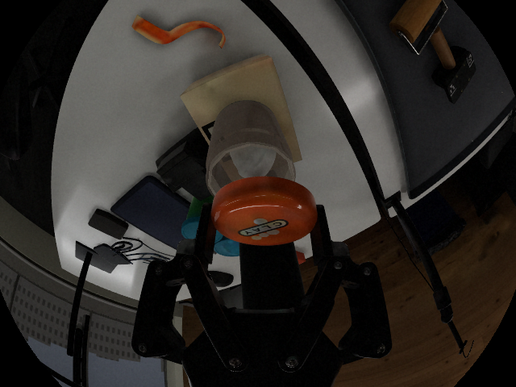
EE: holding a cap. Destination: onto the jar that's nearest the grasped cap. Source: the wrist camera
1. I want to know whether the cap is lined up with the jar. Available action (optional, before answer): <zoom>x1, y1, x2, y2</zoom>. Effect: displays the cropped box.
<zoom>170, 110, 330, 270</zoom>
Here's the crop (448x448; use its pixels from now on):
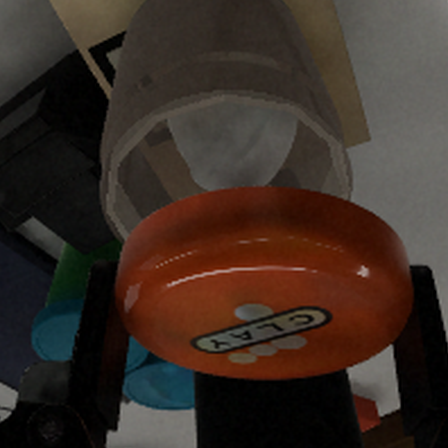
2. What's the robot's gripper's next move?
Tilt the cap's rear end 8° right and 8° towards the camera, pivoting on its leading end. Shift the cap 6 mm left and 10 mm towards the camera. Then push it straight on.
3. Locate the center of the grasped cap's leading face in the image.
[264, 278]
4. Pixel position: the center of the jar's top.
[229, 201]
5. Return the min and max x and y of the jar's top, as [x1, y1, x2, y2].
[107, 96, 348, 279]
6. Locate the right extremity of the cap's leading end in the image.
[406, 275]
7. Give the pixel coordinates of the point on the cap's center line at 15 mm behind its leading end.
[263, 332]
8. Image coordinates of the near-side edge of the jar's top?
[212, 96]
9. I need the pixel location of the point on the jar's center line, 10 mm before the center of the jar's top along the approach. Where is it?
[232, 228]
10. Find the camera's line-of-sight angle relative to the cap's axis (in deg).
59°
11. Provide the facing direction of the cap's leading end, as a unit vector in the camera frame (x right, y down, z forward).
[0.03, -0.81, 0.59]
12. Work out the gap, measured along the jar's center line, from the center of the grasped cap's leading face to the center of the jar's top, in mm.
19 mm
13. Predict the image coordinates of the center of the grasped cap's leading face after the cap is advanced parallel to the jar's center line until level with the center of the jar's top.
[255, 225]
